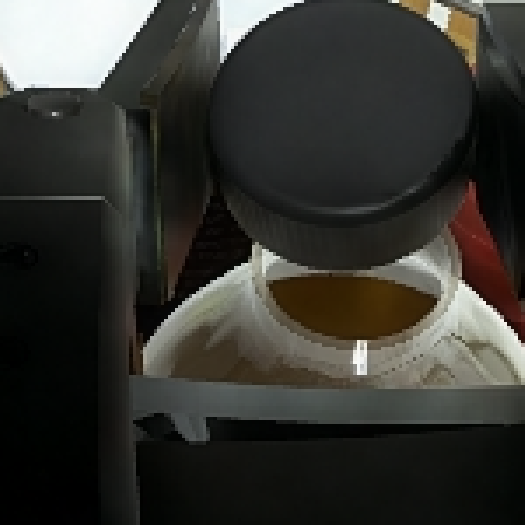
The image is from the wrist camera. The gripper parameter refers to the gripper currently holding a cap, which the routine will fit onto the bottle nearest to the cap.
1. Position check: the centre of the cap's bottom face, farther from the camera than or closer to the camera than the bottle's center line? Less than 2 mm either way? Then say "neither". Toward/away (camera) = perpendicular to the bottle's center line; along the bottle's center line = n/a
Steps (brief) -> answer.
Leading end at (346, 156), bottle at (355, 260)
Gap along the axis ≈ 15.4 mm
Pushed straight on, it lands at (337, 232)
Its miss has a component of 25.2 px farther from the camera
Scale that way ≈ 6.35 px/mm
Offset = 25.2 / 6.35 = 4.0 mm
Answer: farther
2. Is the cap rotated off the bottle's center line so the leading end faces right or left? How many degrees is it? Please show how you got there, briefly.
Leading end at (346, 156)
10 mm back along its center line: (345, 113)
If it were straight, that would be at (352, 99)
The difference has a component of 5.3 px left
At about 9.17 px/mm, that's 5.3 / 9.17 = 0.6 mm
Its back end leans asin(0.6 / 10) = 3° that way, so its leading end points right
Answer: right, 3 deg
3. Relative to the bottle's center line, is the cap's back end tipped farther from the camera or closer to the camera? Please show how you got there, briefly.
If it were straight, the cap would be seen about 40° from end-on
It's seen about 28° from end-on
Its back end leans 40 - 28 = 12° closer to the camera, so its leading end points farther from the camera
Answer: closer
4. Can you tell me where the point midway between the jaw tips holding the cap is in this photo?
(345, 75)
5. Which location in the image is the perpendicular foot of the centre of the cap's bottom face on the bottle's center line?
(366, 185)
